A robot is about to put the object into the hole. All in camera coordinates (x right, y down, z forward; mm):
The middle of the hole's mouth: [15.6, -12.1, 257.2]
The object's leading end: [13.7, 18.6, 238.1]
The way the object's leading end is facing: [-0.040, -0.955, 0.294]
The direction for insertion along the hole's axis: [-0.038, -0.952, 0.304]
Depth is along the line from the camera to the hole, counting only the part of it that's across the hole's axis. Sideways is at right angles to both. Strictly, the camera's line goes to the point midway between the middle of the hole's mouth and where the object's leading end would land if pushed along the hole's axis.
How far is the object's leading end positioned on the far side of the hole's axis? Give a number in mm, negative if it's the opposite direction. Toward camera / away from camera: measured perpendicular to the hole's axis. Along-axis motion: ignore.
-9.1

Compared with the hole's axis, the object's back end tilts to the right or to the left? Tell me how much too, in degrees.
right, 0.1 deg

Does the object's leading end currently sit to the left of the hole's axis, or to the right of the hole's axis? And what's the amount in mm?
left, 2.5 mm

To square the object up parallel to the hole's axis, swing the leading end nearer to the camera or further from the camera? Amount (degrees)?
further, 0.7 deg
